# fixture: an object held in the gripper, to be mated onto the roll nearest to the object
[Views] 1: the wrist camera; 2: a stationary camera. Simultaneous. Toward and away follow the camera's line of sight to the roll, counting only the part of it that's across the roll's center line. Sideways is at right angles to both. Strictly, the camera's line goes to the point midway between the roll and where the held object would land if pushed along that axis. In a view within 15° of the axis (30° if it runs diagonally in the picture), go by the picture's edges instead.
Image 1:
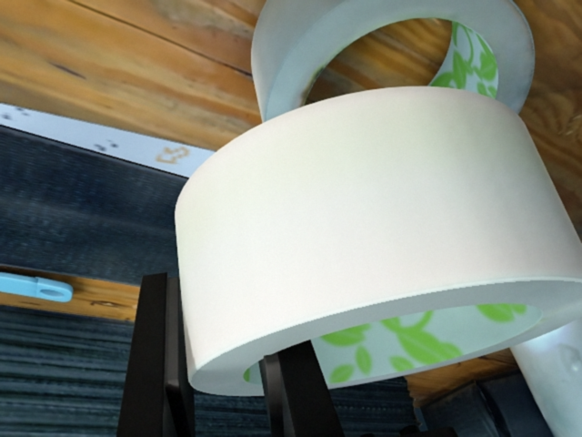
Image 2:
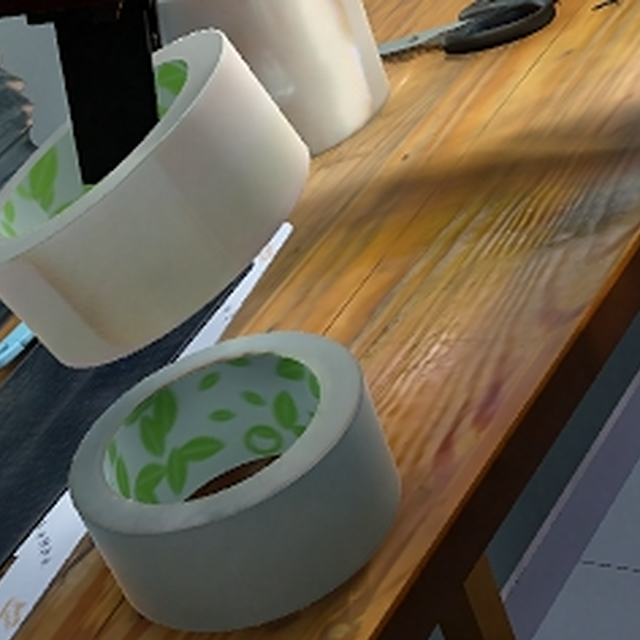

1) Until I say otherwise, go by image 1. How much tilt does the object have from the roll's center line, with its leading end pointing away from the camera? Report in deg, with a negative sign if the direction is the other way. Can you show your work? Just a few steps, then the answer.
Leading end at (350,204)
30 mm back along its center line: (374,297)
If it were straight, that would be at (378,286)
The difference has a component of 12.6 px further from the camera
At about 1.89 px/mm, that's 12.6 / 1.89 = 6.7 mm
Its rear end leans asin(6.7 / 30) = 13° that way, so its leading end points nearer to the camera
So: -13
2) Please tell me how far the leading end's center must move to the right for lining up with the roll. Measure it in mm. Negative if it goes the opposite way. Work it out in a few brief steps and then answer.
Leading end at (350,204), roll at (399,113)
Gap along the axis ≈ 48.6 mm
Pushed straight on, it lands at (318,108)
Its miss has a component of 73.0 px to the left
Scale that way ≈ 2.71 px/mm
Offset = 73.0 / 2.71 = 26.9 mm
So: +26.9
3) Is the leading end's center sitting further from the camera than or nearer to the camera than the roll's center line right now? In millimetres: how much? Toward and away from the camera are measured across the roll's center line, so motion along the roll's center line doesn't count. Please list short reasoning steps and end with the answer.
Image 1: leading end at (350,204), roll at (399,113)
Image 2: leading end at (175,252), roll at (208,426)
Let g be the gap along the axis, d the offset away from image 1's camera, and s the offset to the right in image 1
s ≈ -27.0 mm
In image 1 it looks 17.3 mm out along the axis: 0.68 g + 0.73 d + 0.07 s = 17.3
In image 2 it looks 15.3 mm across the axis (right is positive): -0.99 d + 0.14 s = 15.3
Solving: g = 48.9 mm, d = -19.3 mm
So: nearer, 19.3 mm
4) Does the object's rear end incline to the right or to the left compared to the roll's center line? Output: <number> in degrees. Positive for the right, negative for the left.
-6
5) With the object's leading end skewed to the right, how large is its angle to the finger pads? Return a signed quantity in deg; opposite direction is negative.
+1
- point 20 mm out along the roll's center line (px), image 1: (416,147)
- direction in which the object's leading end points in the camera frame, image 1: [-0.17, -0.88, 0.44]
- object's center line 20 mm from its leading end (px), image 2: (138,207)
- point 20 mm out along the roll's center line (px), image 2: (185,379)
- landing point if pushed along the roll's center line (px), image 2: (228,368)
